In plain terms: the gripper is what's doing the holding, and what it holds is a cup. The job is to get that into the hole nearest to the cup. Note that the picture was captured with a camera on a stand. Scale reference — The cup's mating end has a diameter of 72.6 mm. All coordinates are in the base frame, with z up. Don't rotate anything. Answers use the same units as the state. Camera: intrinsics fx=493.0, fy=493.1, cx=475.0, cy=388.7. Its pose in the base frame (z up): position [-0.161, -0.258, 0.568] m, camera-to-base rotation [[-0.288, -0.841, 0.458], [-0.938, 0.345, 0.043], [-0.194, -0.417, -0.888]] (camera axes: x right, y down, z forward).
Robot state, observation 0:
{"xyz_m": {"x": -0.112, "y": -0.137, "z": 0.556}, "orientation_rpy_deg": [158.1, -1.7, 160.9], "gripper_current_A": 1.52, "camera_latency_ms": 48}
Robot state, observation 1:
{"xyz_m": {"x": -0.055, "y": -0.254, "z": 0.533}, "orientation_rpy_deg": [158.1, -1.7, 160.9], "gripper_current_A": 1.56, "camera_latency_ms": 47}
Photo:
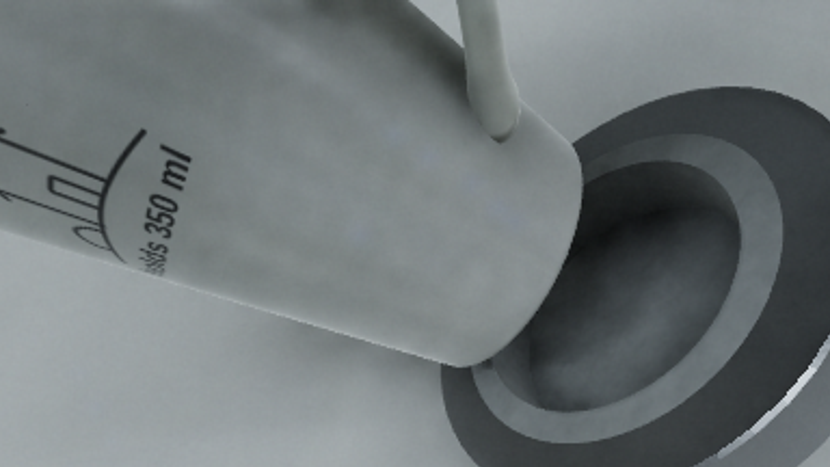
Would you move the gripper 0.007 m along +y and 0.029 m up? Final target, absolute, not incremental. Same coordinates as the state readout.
{"x": -0.055, "y": -0.247, "z": 0.562}
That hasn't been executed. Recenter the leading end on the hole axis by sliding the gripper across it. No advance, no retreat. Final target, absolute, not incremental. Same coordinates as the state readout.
{"x": -0.075, "y": -0.268, "z": 0.546}
